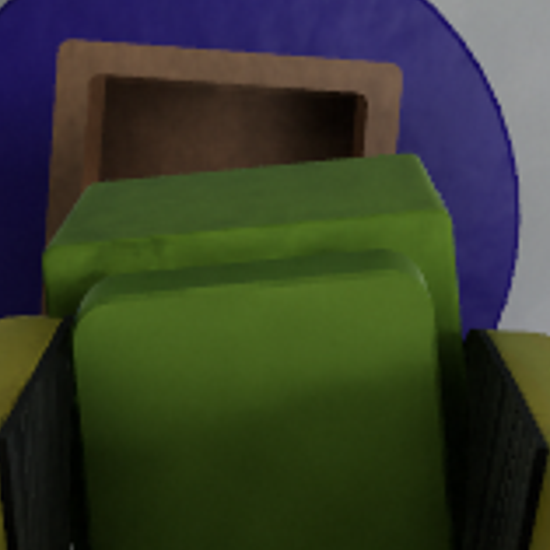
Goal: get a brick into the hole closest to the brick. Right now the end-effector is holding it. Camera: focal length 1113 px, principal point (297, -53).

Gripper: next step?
Roll the brick 10 degrees clockwise, as seen from its rear end. Move the brick 0.0060 m left and 0.0015 m towards the camera. Then push it straight in.
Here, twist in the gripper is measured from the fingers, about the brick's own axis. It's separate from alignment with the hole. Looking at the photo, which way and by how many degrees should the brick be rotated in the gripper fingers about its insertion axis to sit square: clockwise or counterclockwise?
clockwise, 8°
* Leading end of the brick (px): (267, 332)
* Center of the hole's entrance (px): (219, 220)
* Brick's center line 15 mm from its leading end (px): (265, 405)
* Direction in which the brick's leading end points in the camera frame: [-0.02, -0.05, 1.00]
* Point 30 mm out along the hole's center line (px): (204, 317)
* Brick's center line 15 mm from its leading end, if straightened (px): (267, 406)
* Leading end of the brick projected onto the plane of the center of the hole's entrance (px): (268, 236)
